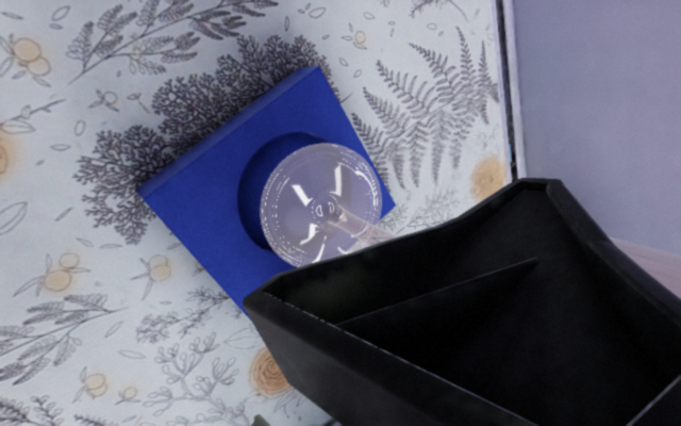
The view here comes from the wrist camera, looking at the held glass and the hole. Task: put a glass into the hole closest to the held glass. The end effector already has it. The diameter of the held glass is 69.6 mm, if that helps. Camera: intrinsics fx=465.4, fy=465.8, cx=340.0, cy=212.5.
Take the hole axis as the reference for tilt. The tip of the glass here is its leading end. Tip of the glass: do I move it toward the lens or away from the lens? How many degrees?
Toward the lens, 7.7°
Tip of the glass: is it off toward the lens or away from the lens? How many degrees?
Away from the lens, 7.7°
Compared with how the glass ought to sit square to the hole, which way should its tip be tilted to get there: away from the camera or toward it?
Toward it
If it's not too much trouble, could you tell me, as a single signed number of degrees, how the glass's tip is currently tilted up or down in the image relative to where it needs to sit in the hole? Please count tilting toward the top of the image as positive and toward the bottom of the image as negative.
+3.2°
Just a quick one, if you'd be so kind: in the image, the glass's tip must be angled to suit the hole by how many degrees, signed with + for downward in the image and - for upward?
+3.2°
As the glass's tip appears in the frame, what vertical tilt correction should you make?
Tip tilted down
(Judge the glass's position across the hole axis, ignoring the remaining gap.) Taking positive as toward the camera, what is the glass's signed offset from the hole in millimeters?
-9 mm
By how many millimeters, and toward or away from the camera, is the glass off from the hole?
9 mm away from the camera.
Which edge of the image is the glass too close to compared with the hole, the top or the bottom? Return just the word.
bottom
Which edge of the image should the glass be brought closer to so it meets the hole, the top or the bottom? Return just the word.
top
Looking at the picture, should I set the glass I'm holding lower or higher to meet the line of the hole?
higher
